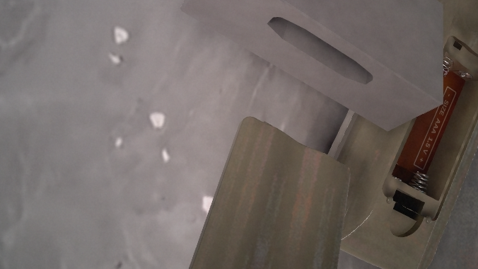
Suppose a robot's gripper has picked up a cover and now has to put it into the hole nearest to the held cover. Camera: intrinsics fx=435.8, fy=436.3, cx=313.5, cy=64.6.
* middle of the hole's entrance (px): [322, 52]
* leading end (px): [300, 138]
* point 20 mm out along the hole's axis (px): [304, 128]
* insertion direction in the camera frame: [0.19, -0.75, 0.63]
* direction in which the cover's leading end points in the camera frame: [0.18, -0.75, 0.64]
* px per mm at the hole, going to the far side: 3.0
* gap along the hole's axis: 22.2 mm
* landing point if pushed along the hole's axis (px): [321, 52]
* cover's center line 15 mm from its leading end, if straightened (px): [282, 214]

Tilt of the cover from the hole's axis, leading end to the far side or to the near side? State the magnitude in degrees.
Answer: far side, 1°

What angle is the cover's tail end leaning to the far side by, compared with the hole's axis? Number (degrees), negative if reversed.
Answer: -1

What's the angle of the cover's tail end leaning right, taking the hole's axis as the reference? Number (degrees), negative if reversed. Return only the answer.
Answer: 0
